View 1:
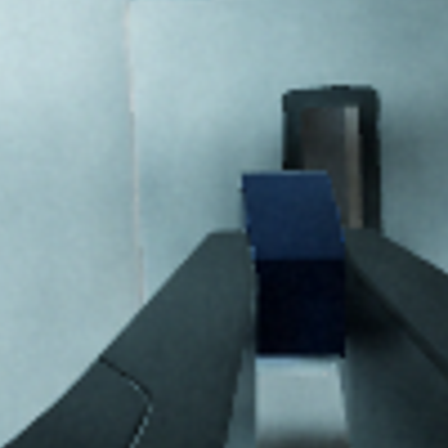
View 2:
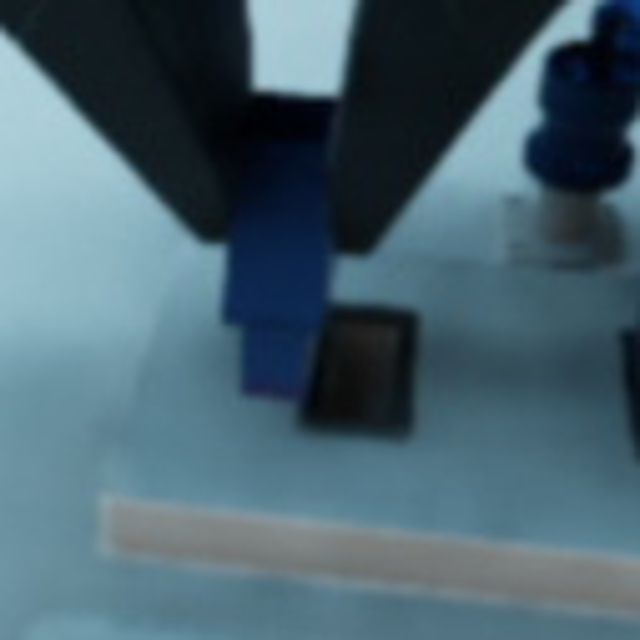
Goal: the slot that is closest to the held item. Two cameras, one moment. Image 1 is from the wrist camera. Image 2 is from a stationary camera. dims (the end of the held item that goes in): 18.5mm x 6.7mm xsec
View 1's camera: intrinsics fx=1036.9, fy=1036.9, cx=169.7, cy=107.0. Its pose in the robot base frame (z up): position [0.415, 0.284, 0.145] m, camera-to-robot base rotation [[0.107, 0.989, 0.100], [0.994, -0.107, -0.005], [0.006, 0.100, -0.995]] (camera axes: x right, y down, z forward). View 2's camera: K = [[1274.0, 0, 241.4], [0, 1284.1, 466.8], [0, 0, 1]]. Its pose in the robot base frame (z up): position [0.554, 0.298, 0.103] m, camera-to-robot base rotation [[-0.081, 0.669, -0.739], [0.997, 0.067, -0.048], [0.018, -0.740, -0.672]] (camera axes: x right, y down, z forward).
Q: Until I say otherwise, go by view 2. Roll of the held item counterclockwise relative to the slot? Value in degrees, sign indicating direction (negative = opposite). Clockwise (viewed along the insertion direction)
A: -2
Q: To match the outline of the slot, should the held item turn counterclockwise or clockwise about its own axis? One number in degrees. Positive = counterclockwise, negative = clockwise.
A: 2
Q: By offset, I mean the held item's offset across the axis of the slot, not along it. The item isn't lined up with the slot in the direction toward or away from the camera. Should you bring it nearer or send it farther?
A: Farther
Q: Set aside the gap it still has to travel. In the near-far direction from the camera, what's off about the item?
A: It's too near the camera.
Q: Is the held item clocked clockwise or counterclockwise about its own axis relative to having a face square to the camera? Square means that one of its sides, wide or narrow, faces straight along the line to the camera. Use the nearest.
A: Clockwise
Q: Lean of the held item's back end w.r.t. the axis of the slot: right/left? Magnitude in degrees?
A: Left, 1°
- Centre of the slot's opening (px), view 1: [332, 182]
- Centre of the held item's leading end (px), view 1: [276, 246]
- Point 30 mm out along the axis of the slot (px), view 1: [382, 235]
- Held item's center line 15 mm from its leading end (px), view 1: [289, 278]
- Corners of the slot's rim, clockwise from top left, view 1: [300, 107], [359, 105], [364, 256], [306, 259]
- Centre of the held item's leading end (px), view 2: [285, 345]
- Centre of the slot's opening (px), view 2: [361, 366]
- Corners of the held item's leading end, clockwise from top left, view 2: [268, 293], [327, 299], [304, 403], [239, 395]
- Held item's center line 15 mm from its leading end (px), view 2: [289, 221]
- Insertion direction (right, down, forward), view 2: [-0.02, 0.74, 0.67]
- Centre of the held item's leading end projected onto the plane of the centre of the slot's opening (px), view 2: [283, 393]
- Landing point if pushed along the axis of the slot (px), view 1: [270, 234]
